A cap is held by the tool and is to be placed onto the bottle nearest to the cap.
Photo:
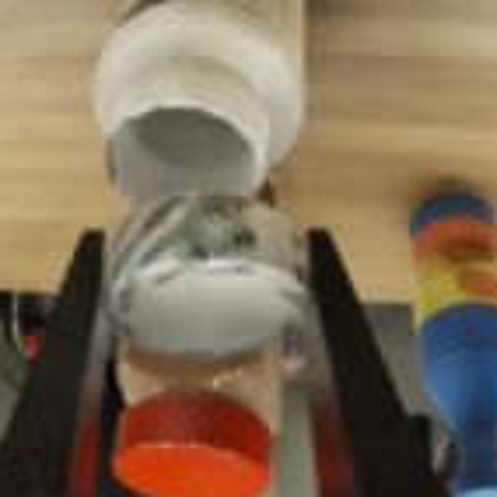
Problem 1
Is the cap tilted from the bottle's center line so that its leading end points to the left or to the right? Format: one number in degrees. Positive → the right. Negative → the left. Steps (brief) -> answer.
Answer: Leading end at (204, 244)
10 mm back along its center line: (205, 288)
If it were straight, that would be at (198, 283)
The difference has a component of 8.1 px to the right
At about 5.29 px/mm, that's 8.1 / 5.29 = 1.5 mm
Its back end leans asin(1.5 / 10) = 9° that way, so its leading end points to the left
So: -9
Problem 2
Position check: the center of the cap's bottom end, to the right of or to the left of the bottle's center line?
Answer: right
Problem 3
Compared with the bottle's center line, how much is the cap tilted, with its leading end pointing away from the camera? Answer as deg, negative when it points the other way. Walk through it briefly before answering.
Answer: If it were straight, the cap would be seen about 47° from end-on
It's seen about 57° from end-on
Its back end leans 57 - 47 = 10° further from the camera, so its leading end points nearer to the camera
So: -10
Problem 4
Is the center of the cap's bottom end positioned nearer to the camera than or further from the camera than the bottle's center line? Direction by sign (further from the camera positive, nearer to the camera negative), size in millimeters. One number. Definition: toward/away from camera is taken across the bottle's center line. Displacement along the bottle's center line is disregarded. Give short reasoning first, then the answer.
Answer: Leading end at (204, 244), bottle at (183, 166)
Gap along the axis ≈ 7.2 mm
Pushed straight on, it lands at (208, 219)
Its miss has a component of 47.6 px further from the camera
Scale that way ≈ 3.71 px/mm
Offset = 47.6 / 3.71 = 12.8 mm
So: 12.8
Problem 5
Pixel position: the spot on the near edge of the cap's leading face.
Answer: (220, 185)
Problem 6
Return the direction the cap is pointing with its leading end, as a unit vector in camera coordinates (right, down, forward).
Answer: [-0.05, -0.87, 0.50]
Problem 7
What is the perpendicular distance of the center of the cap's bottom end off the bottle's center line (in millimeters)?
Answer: 14.4 mm
